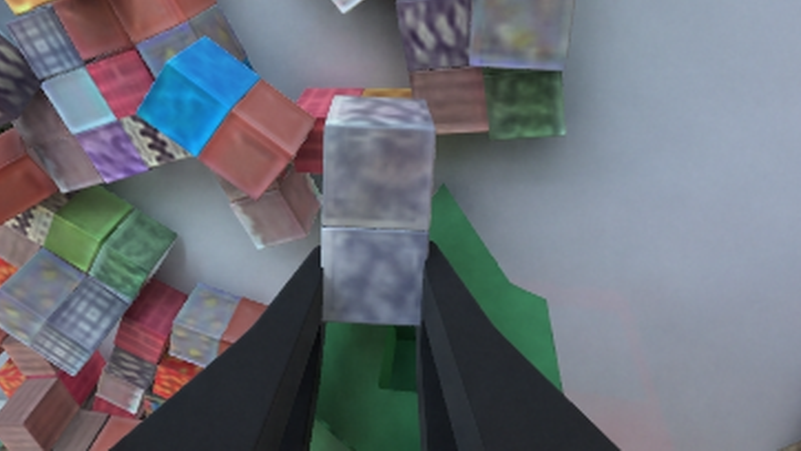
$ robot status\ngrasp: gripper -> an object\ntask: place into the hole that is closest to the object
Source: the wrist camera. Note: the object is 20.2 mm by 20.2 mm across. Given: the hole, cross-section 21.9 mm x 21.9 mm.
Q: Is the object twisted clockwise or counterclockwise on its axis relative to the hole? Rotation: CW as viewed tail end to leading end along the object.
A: Counterclockwise
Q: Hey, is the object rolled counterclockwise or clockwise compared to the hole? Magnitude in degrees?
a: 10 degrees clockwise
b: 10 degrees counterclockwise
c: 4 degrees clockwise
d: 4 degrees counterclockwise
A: b
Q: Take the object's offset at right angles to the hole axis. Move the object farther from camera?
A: Yes
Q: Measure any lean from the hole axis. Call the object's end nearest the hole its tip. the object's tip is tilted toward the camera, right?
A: yes
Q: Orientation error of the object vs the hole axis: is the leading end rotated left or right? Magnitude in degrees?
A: 9 degrees left
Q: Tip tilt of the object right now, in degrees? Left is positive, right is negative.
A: +9°
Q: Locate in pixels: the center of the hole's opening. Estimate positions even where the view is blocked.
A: (432, 346)
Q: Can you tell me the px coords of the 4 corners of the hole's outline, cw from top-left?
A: (391, 303), (480, 309), (482, 399), (377, 388)
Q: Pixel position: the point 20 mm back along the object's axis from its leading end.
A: (375, 204)
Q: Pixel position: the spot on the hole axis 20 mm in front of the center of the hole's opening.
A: (426, 279)
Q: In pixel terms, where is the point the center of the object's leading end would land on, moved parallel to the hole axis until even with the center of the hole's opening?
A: (381, 356)
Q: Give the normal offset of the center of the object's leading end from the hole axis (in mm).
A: 12
